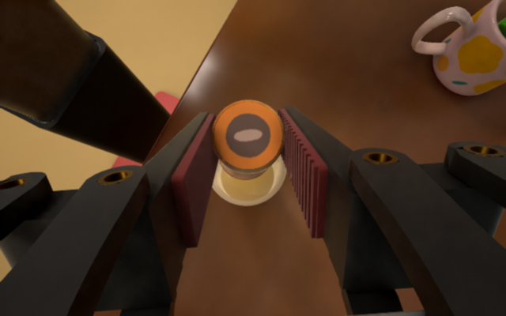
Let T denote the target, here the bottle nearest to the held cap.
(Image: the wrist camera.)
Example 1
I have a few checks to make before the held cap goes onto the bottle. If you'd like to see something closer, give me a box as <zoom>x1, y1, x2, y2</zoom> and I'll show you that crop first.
<zoom>180, 80, 330, 230</zoom>
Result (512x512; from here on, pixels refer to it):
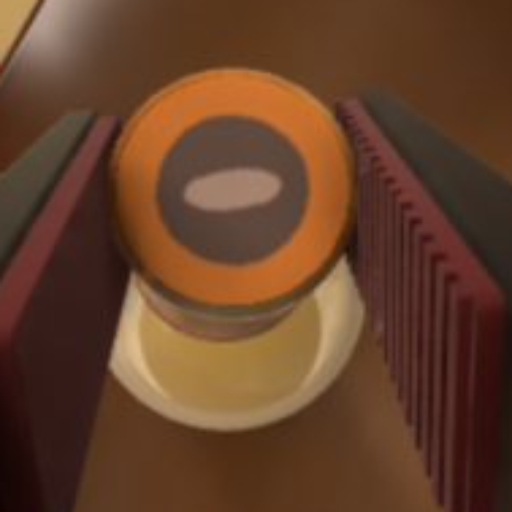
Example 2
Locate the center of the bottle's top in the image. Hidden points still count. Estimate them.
x=222, y=243
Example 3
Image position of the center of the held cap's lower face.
x=234, y=206
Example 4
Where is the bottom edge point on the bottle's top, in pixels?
x=222, y=335
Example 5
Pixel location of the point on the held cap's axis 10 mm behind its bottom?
x=233, y=194
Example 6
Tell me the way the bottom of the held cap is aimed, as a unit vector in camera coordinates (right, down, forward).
[0.00, 0.09, 1.00]
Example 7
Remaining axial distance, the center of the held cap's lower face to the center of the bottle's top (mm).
Unclear from nearly end-on: roughly 22 to 39 mm. A side view would settle it.
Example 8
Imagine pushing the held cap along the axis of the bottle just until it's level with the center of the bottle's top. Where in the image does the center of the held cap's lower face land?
x=235, y=252
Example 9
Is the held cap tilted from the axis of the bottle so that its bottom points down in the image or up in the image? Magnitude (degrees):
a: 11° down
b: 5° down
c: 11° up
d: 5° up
d
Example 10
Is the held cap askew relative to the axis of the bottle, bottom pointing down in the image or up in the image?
up
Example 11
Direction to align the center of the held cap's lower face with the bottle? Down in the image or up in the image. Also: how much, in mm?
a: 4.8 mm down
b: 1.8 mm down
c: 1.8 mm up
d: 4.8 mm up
c
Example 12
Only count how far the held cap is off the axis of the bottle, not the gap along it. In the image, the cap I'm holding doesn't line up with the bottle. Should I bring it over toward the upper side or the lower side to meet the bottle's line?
upper
